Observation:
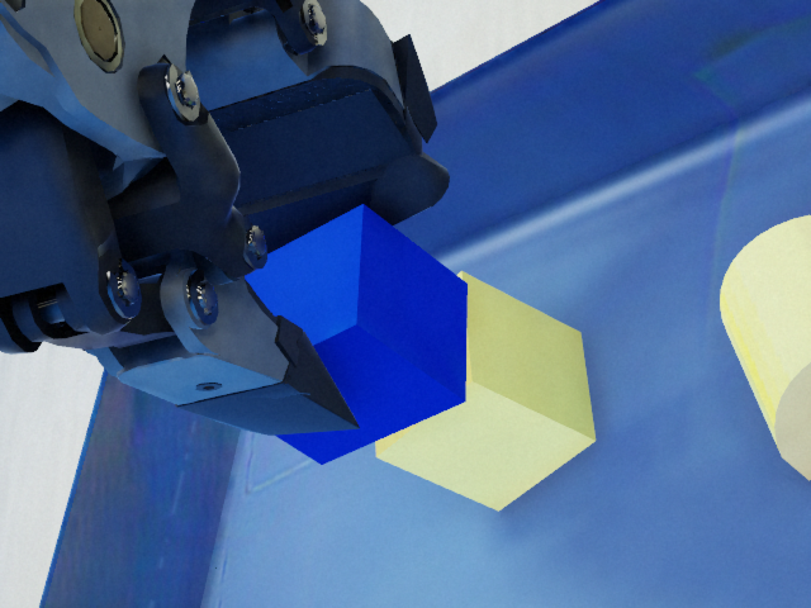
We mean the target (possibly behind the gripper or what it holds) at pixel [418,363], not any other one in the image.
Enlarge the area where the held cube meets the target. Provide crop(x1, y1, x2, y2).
crop(180, 218, 570, 608)
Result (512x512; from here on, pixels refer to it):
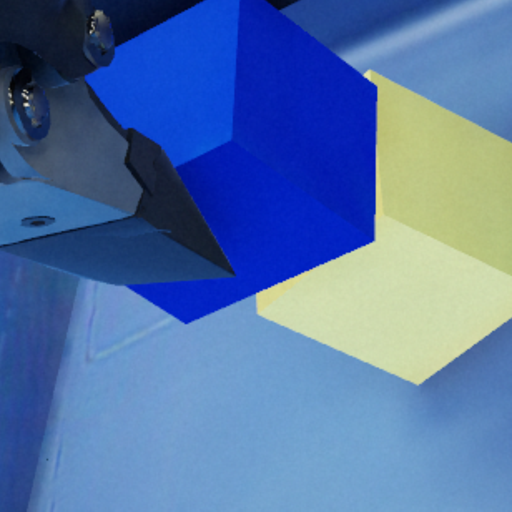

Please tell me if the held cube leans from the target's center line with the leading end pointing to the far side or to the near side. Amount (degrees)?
Far side, 7.4°

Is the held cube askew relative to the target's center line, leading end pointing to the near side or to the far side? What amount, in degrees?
Far side, 7.4°

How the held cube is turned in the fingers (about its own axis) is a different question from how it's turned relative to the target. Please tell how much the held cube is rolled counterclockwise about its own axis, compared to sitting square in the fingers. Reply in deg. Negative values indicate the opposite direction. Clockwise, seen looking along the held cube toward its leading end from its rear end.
-0.2

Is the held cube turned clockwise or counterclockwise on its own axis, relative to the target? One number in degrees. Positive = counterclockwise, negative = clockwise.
-6.6

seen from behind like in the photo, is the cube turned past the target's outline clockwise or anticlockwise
clockwise

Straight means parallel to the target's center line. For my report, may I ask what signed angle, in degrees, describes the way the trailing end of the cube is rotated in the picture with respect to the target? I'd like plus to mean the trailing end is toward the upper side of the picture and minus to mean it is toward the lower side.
+7.1°

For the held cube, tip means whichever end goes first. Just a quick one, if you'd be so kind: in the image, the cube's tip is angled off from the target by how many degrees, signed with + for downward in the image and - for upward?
+7.1°
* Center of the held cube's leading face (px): (281, 205)
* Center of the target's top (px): (312, 191)
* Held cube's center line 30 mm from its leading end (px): (140, 107)
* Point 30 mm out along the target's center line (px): (148, 110)
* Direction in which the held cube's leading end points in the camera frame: [0.65, 0.47, 0.60]
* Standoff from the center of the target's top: 4 mm
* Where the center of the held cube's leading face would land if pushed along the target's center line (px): (303, 216)
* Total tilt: 10.2°
